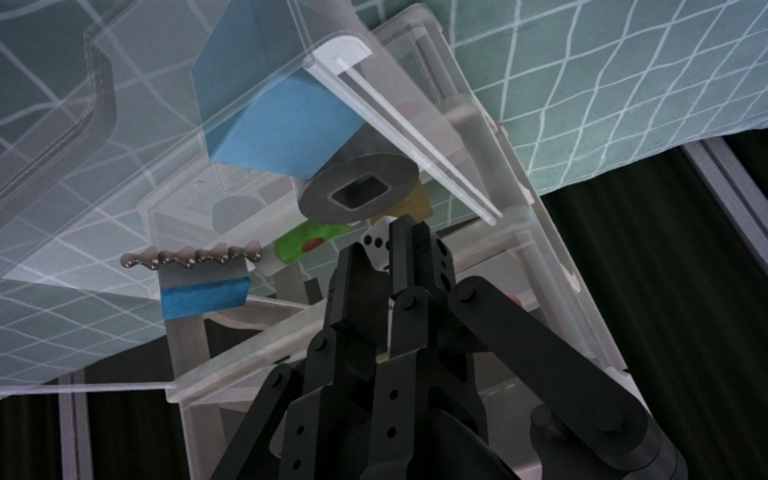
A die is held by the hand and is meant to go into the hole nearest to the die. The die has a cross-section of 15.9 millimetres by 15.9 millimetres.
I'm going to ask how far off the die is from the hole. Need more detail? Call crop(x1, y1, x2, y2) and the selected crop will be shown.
crop(330, 150, 470, 290)
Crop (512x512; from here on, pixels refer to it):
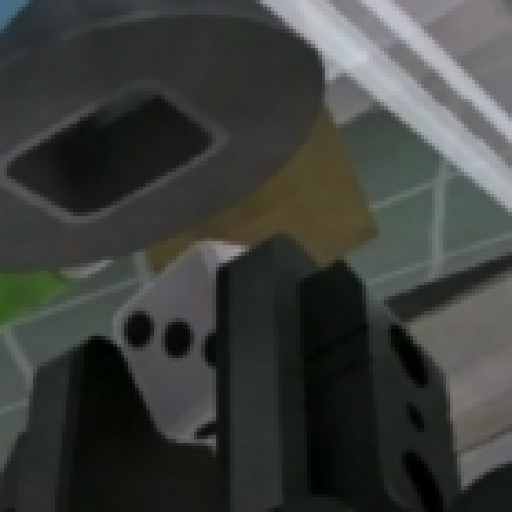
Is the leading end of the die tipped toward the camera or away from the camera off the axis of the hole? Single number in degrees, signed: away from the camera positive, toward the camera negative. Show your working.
Leading end at x=196, y=282
10 mm back along its center line: x=235, y=362
If it were straight, that would be at x=226, y=367
The difference has a component of 0.9 px toward the camera
At about 3.66 px/mm, that's 0.9 / 3.66 = 0.2 mm
Its back end leans asin(0.2 / 10) = 1° that way, so its leading end points away from the camera
Answer: 1
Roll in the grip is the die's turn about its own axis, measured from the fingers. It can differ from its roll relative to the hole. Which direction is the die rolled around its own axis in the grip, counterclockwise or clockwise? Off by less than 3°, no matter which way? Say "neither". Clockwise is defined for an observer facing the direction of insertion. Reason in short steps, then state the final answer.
Across its leading end, its midline runs from x=147, y=325 to x=246, y=238
Square in the fingers, that would run from x=141, y=323 to x=252, y=240
So it's rolled about 8° counterclockwise
Answer: Counterclockwise
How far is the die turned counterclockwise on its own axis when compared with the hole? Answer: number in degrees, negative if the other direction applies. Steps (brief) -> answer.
Across its leading end, its midline runs from x=147, y=325 to x=246, y=238
Matched to the hole, that would run from x=137, y=322 to x=256, y=242
So it's rolled about 15° counterclockwise
Answer: 15
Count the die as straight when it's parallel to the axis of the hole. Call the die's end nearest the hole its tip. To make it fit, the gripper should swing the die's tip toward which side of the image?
Right
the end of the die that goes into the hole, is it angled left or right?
left
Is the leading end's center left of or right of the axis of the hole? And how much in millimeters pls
Right, 4.0 mm
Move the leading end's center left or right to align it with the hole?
Left
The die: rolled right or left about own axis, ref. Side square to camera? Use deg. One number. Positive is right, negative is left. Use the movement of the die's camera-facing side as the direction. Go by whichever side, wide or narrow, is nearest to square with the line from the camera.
-31
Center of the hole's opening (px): x=111, y=155
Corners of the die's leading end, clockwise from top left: x=98, y=318, x=199, y=229, x=291, y=248, x=193, y=331
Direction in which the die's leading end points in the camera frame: [-0.40, -0.82, 0.42]
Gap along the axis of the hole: 17.8 mm
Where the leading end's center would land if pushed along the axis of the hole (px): x=145, y=141
